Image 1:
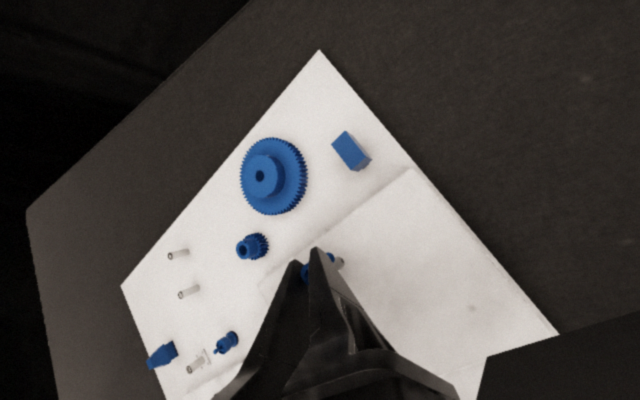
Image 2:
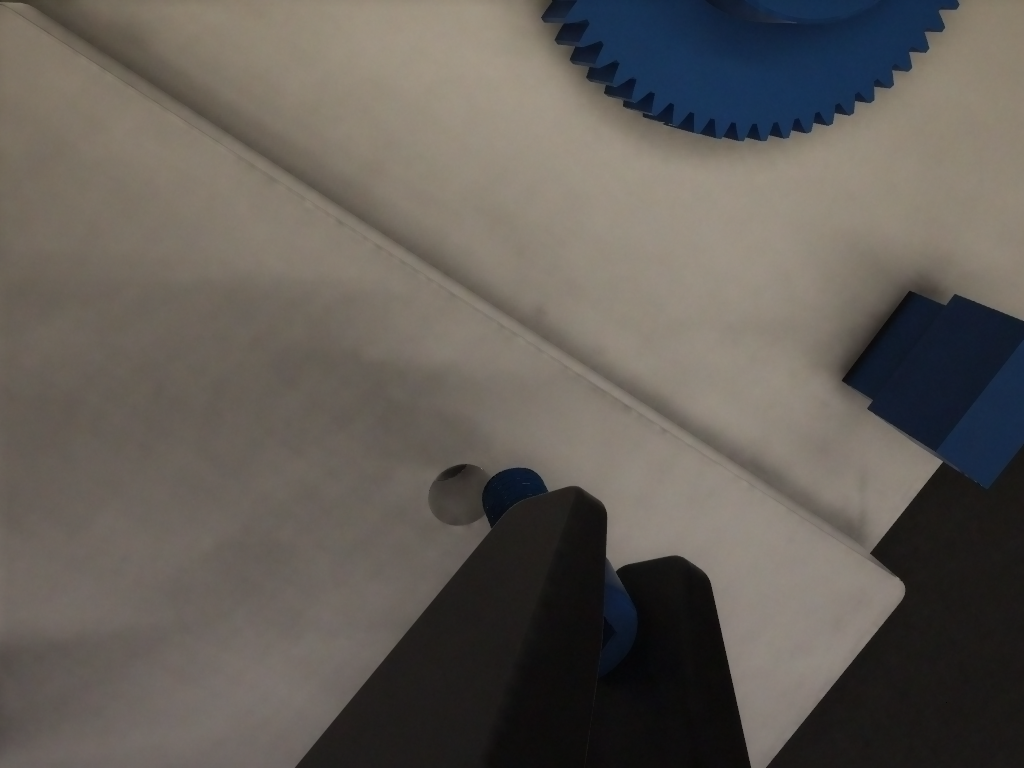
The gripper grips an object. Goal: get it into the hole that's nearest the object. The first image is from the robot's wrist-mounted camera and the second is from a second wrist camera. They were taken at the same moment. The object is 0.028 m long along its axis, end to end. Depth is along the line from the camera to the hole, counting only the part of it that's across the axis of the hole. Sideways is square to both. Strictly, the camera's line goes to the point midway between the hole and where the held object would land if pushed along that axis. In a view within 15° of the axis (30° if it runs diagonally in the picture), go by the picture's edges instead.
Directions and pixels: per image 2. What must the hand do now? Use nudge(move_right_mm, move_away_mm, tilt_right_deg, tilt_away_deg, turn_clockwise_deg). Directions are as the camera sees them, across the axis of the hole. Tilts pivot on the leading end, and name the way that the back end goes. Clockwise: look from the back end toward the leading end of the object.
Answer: nudge(-5.9, 2.1, 3, -3, 0)
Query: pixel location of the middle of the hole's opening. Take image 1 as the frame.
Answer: (338, 263)
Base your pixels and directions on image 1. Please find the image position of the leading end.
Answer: (328, 258)
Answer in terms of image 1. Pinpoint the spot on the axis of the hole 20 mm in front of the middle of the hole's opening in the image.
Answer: (326, 272)
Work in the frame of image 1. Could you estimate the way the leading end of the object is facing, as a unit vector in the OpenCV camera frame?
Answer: [0.39, -0.10, 0.92]
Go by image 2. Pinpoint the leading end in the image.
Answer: (512, 493)
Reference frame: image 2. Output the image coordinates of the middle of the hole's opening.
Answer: (462, 495)
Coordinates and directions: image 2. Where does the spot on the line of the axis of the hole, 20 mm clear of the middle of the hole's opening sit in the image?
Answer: (499, 574)
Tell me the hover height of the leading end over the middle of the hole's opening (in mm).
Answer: 9.1
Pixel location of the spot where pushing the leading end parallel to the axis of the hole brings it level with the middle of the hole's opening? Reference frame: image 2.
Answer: (494, 462)
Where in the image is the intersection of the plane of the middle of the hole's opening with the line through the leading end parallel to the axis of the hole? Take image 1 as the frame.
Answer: (334, 254)
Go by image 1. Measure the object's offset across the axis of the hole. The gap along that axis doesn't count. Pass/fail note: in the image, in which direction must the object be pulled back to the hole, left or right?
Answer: Right
